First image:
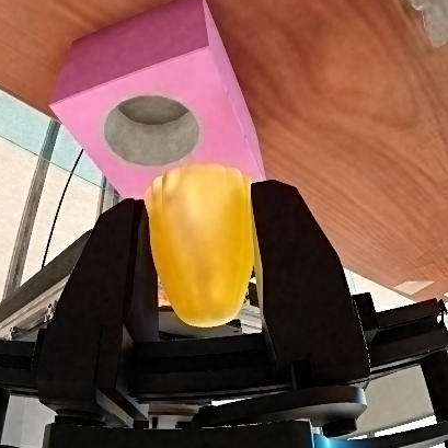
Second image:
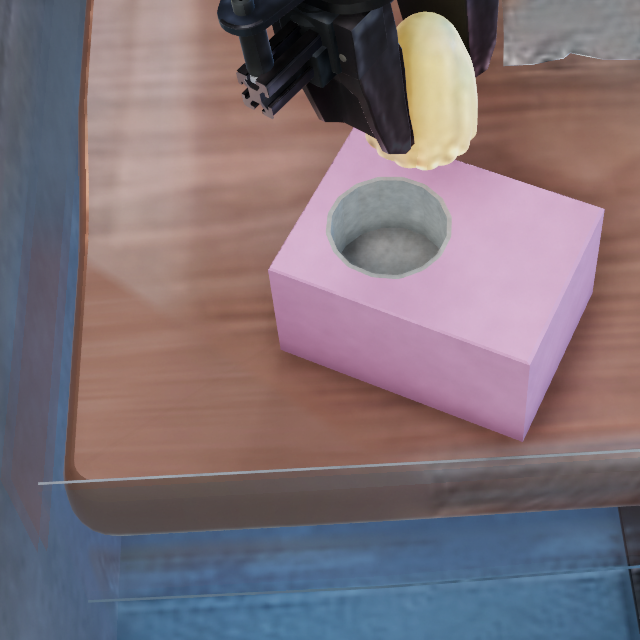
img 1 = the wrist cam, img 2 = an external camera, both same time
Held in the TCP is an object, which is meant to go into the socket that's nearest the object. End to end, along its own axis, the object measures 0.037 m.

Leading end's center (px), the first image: (199, 194)
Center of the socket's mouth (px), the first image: (150, 133)
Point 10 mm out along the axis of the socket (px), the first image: (149, 155)
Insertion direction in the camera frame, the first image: [-0.03, -0.72, 0.70]
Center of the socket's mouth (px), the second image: (388, 226)
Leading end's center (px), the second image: (418, 123)
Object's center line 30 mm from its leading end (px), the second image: (426, 48)
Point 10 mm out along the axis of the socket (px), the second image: (387, 204)
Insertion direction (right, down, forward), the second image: [0.06, 0.55, 0.83]
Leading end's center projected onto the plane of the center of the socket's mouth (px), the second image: (419, 190)
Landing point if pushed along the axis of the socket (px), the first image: (195, 126)
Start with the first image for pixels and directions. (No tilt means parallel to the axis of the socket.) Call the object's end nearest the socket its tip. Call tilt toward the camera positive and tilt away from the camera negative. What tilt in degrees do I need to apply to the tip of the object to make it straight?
-5°
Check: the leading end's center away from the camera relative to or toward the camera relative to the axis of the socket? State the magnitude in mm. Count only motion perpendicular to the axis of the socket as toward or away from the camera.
Toward, 3.4 mm
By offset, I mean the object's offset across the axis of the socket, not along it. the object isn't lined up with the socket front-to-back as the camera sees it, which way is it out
forward, toward the camera
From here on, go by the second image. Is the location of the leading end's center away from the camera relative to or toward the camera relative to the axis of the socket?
Away
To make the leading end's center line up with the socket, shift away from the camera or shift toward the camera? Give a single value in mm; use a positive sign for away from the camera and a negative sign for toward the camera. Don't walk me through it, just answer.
-12.3
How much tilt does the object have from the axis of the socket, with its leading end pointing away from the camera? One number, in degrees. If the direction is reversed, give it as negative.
+3
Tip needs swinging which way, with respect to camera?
Toward the camera.
